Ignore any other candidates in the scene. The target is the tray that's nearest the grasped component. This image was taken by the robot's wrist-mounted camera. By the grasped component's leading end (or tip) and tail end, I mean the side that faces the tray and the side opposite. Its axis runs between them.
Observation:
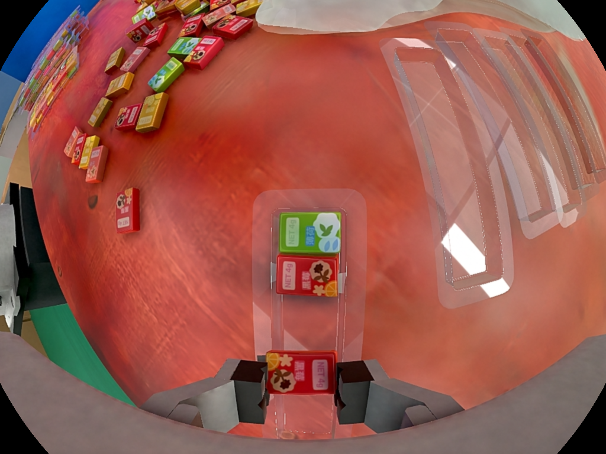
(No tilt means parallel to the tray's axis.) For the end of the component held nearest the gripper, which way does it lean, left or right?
right
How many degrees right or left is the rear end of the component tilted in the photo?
4° right.
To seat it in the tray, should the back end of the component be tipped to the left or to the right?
left
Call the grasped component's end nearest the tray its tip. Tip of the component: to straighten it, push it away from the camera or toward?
Toward
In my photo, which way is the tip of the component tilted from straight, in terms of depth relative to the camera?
Away from the camera
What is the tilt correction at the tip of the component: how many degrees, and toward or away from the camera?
18° toward the camera
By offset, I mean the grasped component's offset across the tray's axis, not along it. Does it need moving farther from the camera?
No.
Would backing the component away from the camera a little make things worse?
Yes
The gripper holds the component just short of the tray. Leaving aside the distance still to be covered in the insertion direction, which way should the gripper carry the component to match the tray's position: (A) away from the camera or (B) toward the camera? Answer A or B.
B
